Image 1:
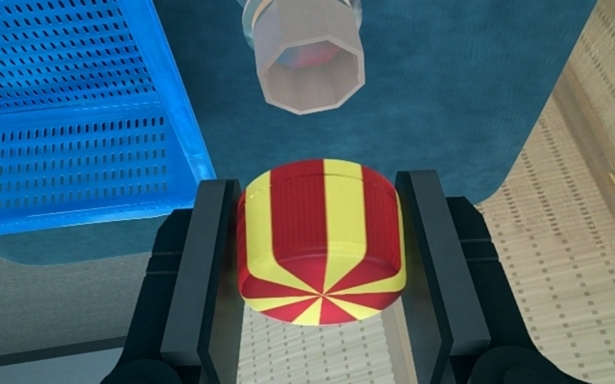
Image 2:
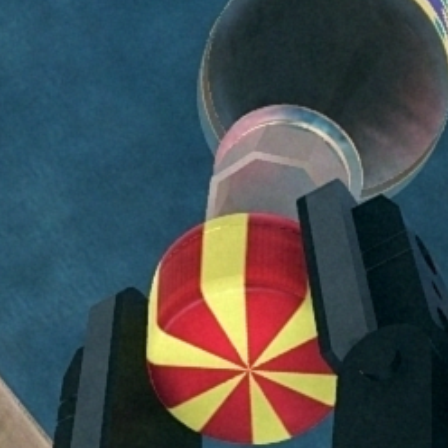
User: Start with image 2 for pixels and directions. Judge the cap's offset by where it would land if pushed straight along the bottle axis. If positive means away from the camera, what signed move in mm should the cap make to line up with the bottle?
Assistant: +3 mm

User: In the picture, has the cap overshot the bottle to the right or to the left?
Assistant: It has overshot to the right.

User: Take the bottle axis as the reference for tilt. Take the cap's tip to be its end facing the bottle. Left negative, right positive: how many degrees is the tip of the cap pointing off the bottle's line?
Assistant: -10°

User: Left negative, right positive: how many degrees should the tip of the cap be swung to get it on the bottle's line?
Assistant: 10°

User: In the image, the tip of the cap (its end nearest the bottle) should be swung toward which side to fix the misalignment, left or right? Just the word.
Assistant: right
